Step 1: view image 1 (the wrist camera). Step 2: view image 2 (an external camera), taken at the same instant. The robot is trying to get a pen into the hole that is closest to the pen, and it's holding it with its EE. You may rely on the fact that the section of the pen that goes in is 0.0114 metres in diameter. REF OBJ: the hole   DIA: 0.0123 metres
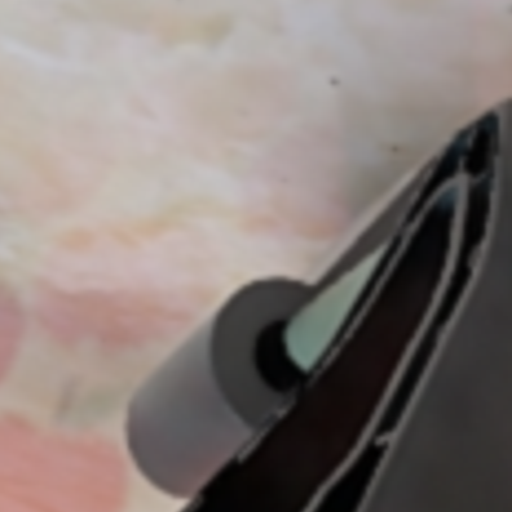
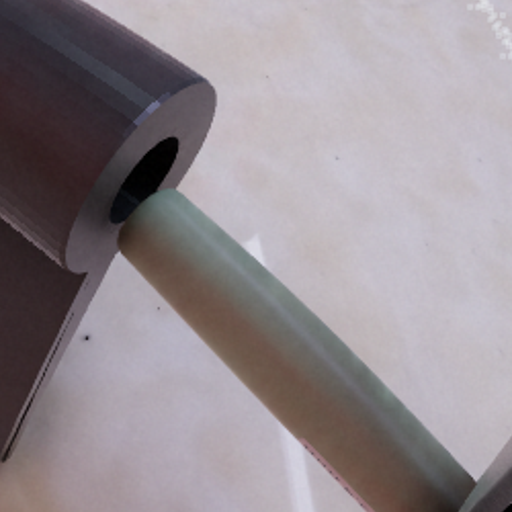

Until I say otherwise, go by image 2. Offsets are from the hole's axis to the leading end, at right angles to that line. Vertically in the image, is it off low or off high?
Low
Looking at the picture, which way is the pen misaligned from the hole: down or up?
Down
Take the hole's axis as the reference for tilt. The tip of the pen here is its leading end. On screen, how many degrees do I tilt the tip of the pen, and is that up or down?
6°, down
